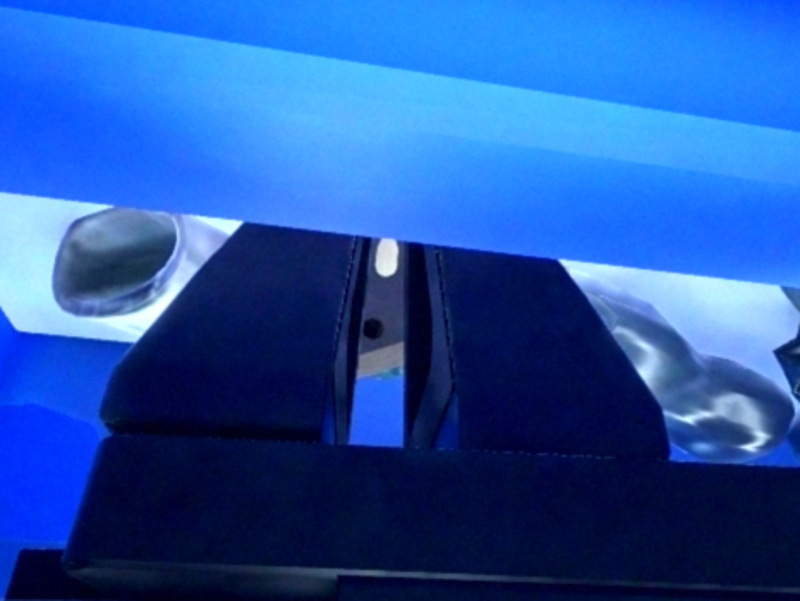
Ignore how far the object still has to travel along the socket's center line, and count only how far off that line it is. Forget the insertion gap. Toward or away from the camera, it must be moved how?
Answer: Toward the camera
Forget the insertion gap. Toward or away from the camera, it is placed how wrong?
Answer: Too far away from the camera
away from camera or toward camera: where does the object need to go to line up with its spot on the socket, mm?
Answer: toward camera, 1.5 mm
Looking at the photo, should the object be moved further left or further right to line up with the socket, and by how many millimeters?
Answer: Further right, 1.4 mm
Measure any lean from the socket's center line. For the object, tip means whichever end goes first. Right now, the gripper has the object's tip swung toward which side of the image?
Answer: Right
